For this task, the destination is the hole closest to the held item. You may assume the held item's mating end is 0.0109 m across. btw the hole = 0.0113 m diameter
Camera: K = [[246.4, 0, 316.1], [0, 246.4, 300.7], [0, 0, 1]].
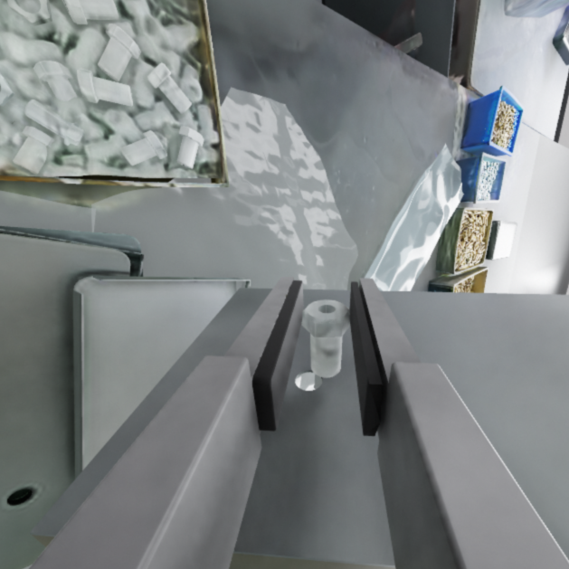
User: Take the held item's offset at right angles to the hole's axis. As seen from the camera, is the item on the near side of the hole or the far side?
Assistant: near
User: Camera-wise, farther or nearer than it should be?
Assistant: Nearer
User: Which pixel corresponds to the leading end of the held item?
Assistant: (325, 368)
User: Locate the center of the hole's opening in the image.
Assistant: (308, 380)
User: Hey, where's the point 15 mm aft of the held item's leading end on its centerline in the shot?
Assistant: (326, 334)
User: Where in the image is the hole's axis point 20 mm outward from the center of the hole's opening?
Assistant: (307, 340)
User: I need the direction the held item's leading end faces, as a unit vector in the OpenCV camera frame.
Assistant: [0.00, 0.89, 0.45]
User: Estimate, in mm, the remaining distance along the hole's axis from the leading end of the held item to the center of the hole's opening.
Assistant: 11.4 mm
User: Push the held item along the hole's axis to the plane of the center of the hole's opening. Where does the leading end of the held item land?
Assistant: (325, 390)
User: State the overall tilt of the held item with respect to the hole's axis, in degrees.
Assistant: 0
